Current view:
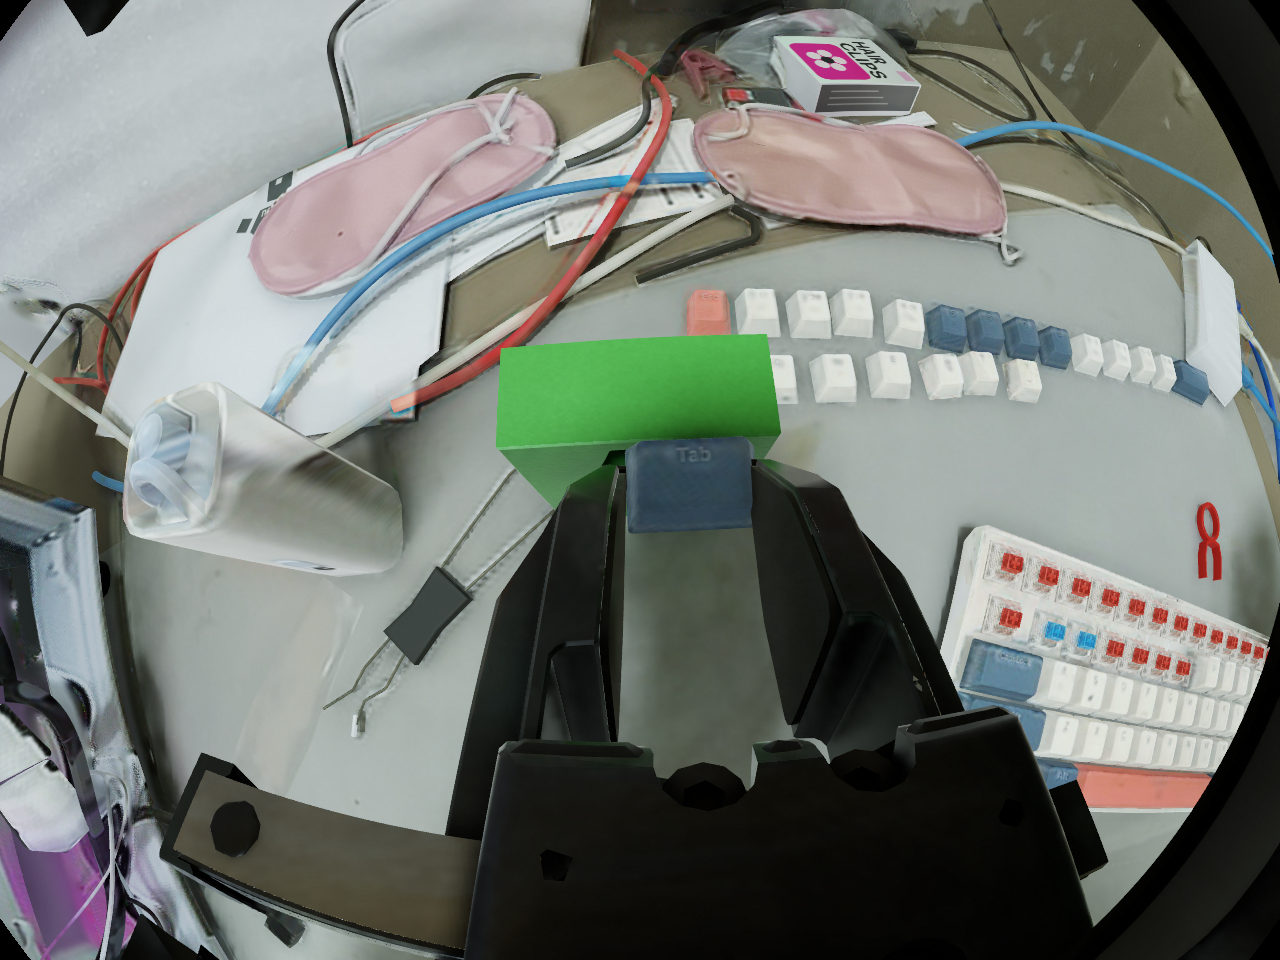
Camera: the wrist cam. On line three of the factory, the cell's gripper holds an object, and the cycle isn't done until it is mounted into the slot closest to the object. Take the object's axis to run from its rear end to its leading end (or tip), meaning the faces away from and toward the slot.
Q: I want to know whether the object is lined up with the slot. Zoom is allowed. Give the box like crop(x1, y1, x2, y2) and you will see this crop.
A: crop(540, 350, 860, 670)
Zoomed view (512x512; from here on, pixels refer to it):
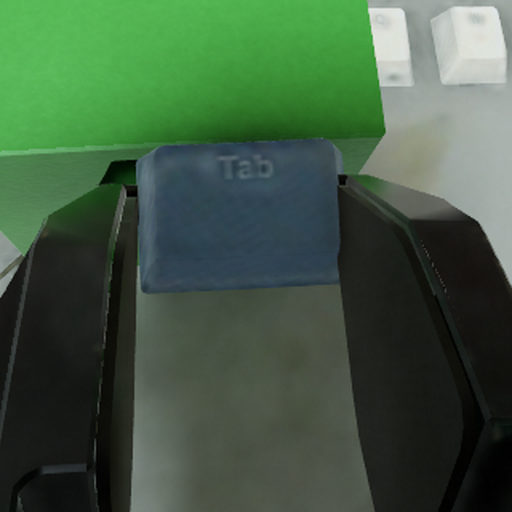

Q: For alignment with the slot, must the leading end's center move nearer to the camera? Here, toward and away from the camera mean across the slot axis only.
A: no

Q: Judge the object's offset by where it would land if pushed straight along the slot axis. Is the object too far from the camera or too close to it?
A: Too close to the camera, by 13 mm.

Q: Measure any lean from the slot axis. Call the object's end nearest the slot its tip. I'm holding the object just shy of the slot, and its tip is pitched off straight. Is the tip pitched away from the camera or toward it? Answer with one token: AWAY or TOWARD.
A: TOWARD

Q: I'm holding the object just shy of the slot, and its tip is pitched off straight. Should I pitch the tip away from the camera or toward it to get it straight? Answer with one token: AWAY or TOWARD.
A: AWAY
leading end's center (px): (241, 144)
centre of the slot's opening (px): (200, 169)
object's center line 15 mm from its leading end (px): (248, 260)
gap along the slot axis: 1 mm
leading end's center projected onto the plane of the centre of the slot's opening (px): (240, 136)
